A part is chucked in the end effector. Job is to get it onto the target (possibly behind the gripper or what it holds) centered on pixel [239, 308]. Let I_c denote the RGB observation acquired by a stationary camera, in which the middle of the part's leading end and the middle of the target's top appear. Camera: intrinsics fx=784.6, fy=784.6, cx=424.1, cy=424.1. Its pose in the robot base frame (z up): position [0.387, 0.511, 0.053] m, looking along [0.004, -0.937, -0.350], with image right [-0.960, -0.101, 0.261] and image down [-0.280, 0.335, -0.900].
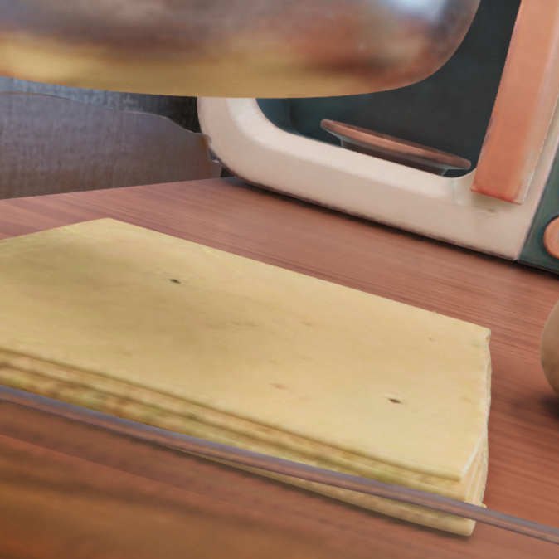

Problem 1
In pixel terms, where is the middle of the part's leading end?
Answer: (195, 60)
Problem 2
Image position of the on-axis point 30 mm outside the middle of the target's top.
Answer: (267, 160)
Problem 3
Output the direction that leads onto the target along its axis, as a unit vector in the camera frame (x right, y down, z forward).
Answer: [-0.26, 0.90, 0.35]
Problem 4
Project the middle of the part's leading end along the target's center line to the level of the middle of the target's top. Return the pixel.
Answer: (161, 288)
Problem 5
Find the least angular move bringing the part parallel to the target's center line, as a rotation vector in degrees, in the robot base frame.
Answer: [11, -9, 0]
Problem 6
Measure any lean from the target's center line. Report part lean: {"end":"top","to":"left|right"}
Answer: {"end":"top","to":"left"}
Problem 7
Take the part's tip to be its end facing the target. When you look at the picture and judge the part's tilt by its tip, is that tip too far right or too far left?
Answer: The tip is too far right.
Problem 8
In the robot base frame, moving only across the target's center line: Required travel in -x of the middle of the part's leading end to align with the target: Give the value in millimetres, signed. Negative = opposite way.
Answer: 16
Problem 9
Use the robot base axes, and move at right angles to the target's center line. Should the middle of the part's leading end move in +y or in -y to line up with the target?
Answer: -y
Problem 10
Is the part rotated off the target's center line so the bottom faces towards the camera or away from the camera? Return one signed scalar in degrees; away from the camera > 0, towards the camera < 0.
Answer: 8
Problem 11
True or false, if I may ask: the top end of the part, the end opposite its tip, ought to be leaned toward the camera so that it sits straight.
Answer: False
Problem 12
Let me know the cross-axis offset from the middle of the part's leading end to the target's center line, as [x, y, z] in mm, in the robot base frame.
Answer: [-16.0, -1.7, 0.0]
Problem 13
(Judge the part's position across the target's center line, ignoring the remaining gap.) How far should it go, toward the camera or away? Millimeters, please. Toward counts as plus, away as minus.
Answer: +4 mm
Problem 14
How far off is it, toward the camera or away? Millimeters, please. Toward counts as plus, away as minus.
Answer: -4 mm
